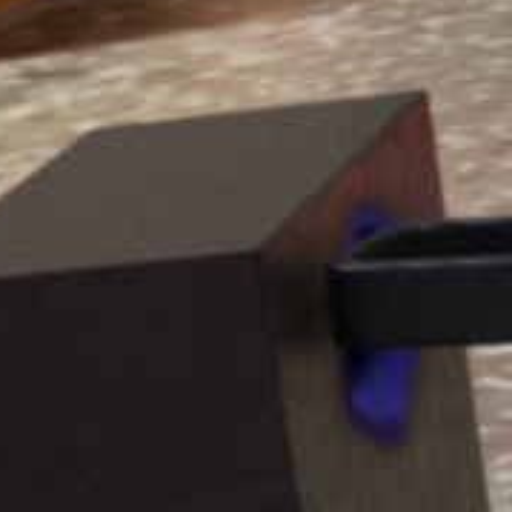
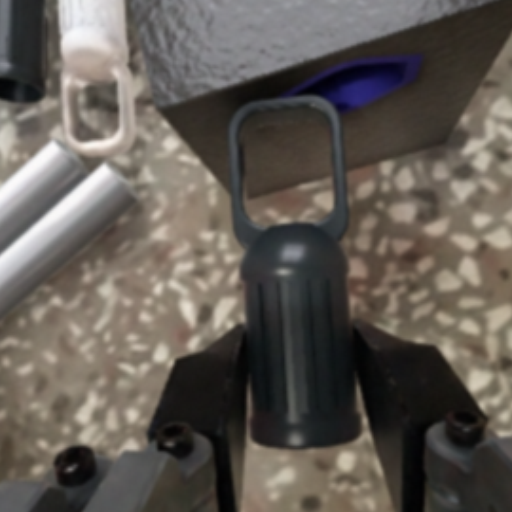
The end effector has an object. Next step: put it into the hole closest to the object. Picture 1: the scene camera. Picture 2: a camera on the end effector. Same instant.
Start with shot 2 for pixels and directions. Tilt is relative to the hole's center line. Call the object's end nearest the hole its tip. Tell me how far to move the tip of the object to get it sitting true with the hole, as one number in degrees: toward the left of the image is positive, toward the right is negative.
10°
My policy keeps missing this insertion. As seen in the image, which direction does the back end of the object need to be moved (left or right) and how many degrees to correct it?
Right, 10 degrees
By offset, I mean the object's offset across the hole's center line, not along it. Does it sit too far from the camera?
No.
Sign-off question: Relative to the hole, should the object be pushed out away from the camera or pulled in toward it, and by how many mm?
Out away from the camera, 9.7 mm
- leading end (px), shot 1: [354, 285]
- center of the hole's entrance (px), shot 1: [376, 323]
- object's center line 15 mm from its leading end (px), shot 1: [472, 280]
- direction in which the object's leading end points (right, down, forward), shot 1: [-0.85, 0.01, 0.53]
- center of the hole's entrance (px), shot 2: [344, 90]
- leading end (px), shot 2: [282, 104]
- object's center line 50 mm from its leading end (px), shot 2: [296, 304]
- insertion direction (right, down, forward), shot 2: [-0.24, -0.97, 0.08]
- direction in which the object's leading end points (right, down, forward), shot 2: [-0.07, -1.00, 0.04]
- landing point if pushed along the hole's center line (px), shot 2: [280, 95]
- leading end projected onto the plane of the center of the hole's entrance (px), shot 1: [334, 287]
